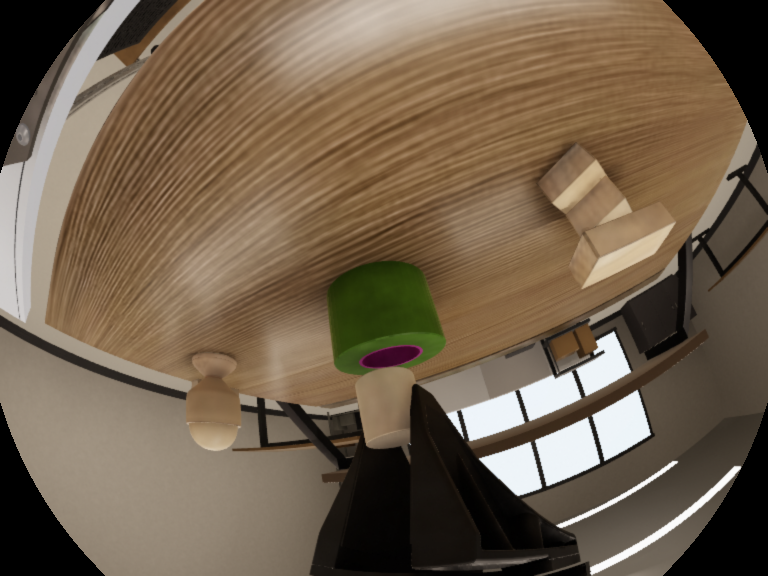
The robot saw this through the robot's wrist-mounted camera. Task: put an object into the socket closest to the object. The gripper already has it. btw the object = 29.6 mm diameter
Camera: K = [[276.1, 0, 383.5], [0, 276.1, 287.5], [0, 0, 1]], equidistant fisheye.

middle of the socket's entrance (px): (391, 357)
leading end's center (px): (384, 381)
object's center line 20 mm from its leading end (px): (393, 418)
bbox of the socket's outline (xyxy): [362, 346, 419, 367]
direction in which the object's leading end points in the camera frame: [-0.21, -0.68, 0.70]
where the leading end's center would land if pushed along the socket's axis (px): (379, 356)
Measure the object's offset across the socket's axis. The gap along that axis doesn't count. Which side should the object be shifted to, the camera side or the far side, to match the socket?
The far side, 5.8 mm.
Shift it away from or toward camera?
Away
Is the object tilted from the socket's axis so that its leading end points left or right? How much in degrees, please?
1.9° left
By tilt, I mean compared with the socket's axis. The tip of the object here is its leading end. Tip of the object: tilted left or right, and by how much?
Left by 1.9°
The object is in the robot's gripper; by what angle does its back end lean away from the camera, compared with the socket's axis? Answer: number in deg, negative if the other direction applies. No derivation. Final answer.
-12.9
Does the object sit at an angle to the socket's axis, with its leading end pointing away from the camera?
yes
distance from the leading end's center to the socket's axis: 8.2 mm
